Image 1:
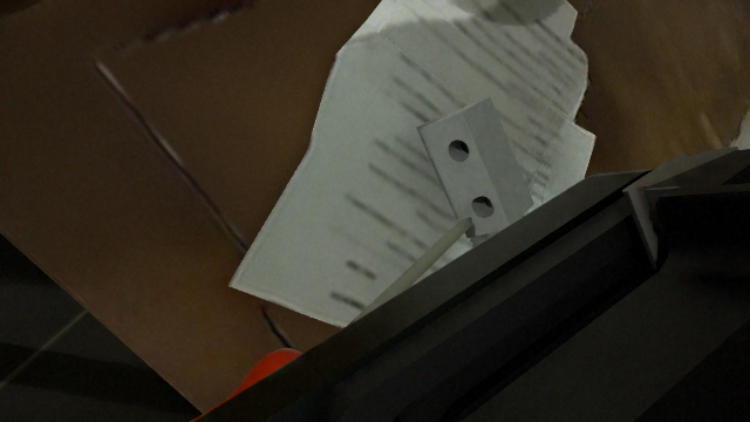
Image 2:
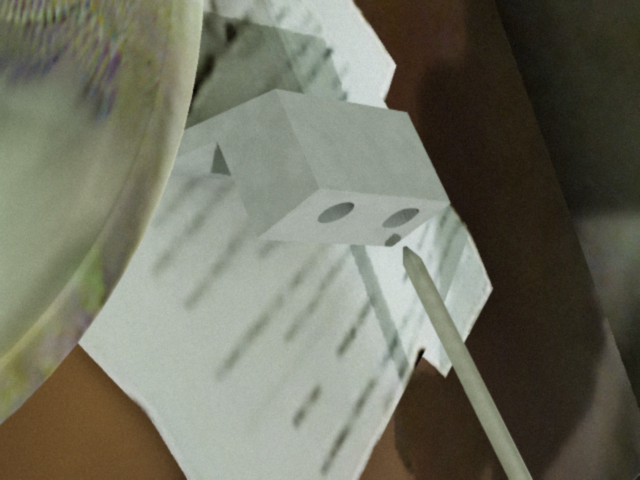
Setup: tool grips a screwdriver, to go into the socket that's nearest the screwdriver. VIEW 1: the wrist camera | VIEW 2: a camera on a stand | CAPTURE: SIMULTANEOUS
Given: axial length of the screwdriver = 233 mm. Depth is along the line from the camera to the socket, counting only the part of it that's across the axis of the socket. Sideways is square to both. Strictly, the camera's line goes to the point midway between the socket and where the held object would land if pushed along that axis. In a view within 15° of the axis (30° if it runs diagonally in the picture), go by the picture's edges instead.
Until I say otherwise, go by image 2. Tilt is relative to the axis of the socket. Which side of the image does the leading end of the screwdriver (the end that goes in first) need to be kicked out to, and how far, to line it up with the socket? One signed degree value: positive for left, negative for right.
-2°
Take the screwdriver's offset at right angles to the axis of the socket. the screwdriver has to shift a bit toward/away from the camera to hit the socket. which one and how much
toward, 4 mm
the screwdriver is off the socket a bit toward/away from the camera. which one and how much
away, 4 mm
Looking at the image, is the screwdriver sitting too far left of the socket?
Yes
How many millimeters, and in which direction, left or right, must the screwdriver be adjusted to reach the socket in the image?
2 mm, right
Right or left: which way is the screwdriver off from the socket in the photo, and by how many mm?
Left, 2 mm
